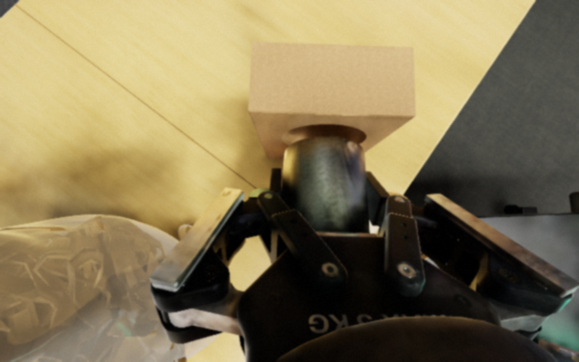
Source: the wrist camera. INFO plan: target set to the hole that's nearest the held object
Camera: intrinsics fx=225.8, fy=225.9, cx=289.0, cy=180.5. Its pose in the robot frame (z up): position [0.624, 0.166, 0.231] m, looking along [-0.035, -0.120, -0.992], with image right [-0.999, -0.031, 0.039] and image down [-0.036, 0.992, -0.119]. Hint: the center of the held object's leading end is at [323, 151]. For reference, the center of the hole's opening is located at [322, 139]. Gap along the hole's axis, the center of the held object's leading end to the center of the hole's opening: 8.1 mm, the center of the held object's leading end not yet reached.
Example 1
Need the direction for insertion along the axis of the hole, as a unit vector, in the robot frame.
[0.00, -1.00, 0.00]
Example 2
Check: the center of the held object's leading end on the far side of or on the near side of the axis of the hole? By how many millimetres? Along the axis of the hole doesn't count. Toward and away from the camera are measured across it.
Can't tell exactly from this view: probably between 1.0 mm to the near side and 10.0 mm to the far side. I'd look again from closer, or from another side.
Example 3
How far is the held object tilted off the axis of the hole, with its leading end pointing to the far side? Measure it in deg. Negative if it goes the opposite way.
7
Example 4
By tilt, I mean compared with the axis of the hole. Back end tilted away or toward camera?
toward
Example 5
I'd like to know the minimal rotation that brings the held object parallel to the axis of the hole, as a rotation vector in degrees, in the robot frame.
[-7, 0, 1]
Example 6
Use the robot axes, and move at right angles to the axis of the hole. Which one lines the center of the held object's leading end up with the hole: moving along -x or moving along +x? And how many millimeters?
+x, 1.1 mm
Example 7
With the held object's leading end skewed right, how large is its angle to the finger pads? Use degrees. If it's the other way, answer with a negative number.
1
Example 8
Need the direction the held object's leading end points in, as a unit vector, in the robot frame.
[-0.02, -0.99, -0.12]
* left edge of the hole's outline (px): [281, 140]
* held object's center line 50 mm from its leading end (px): [322, 221]
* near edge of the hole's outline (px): [323, 124]
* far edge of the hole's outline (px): [322, 150]
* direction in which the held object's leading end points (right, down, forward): [0.05, -0.97, 0.24]
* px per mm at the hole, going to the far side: 0.4
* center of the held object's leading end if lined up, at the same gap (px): [322, 150]
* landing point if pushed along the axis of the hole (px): [323, 140]
